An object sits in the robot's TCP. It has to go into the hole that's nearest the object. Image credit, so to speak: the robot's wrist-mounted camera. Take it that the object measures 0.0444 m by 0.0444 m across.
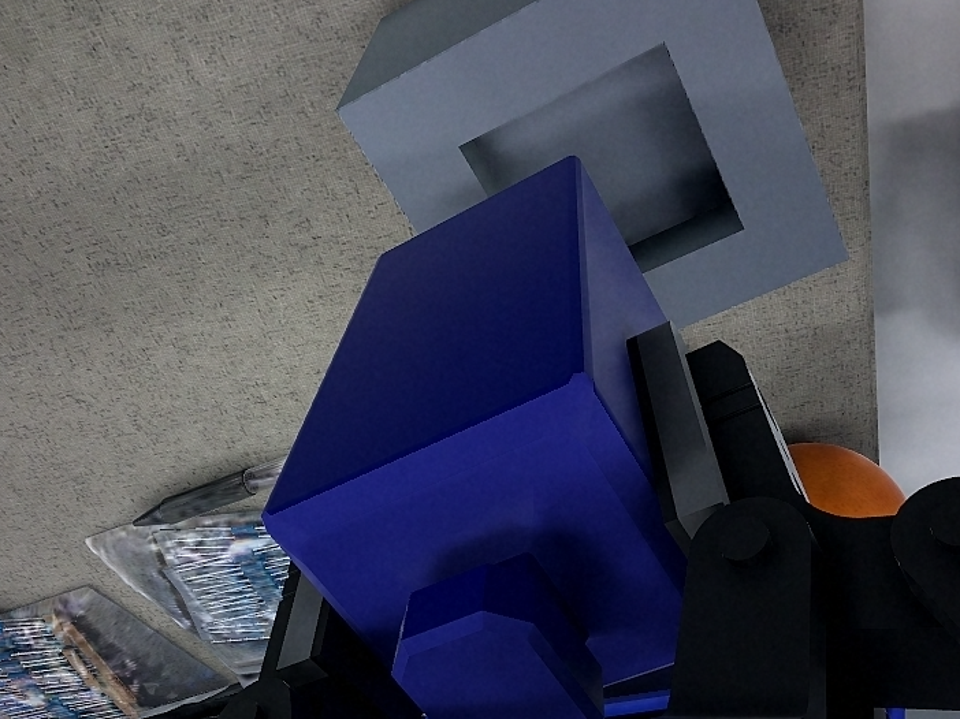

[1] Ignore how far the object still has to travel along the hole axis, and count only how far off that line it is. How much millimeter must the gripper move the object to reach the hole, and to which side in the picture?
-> 18.5 mm to the right
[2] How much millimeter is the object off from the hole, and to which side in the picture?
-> 18.5 mm to the left
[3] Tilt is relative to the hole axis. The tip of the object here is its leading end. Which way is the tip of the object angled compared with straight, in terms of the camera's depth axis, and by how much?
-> Away from the camera, 5.6°
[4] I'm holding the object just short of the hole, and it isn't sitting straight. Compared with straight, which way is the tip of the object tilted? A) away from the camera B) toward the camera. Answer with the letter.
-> A
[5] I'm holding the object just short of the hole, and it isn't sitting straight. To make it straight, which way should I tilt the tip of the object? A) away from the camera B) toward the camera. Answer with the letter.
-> B
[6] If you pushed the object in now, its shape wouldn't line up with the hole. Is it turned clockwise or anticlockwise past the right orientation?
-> It's turned anticlockwise past it.
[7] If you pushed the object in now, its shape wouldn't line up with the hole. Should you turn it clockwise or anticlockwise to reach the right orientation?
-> Turn it clockwise.
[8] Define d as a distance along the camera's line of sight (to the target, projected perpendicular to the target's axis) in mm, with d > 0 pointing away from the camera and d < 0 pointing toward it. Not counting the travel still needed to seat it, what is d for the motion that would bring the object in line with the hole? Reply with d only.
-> -5.5
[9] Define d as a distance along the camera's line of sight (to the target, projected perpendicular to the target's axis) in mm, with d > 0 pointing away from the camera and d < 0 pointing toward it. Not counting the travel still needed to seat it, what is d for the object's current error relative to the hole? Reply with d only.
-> 5.5
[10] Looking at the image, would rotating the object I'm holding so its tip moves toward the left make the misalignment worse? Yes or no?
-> No
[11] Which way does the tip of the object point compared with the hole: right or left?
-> Right
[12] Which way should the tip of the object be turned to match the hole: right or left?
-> Left
